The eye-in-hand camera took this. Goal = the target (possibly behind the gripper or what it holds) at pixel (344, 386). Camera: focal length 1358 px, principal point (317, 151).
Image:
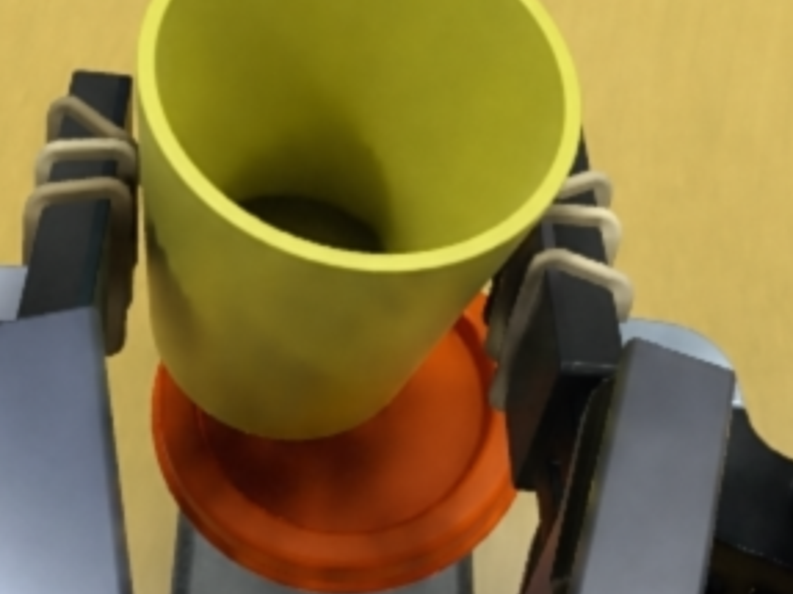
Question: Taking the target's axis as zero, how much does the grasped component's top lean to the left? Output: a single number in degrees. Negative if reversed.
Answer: -9.6
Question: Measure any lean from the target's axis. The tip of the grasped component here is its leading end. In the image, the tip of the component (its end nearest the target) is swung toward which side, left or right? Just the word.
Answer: left
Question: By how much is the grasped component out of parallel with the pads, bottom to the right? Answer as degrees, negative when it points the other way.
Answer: -3.4
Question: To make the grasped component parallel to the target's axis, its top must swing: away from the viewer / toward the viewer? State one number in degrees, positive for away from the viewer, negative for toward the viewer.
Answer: 2.6
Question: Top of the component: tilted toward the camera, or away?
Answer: Toward
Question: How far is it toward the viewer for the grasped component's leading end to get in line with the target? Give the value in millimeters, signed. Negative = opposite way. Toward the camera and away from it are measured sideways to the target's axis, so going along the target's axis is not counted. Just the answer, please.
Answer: 7.6
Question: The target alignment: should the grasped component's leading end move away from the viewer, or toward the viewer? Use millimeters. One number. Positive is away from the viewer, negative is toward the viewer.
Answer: -7.6
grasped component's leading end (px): (286, 312)
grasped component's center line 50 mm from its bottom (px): (357, 92)
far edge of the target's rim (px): (341, 258)
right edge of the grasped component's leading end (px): (420, 320)
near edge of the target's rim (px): (348, 531)
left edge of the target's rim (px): (195, 388)
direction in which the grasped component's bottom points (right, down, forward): [-0.16, 0.55, 0.82]
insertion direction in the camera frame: [0.00, 0.59, 0.81]
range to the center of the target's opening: 18.3 cm
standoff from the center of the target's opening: 6.8 mm
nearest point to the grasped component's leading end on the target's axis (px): (345, 363)
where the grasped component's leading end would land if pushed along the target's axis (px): (287, 336)
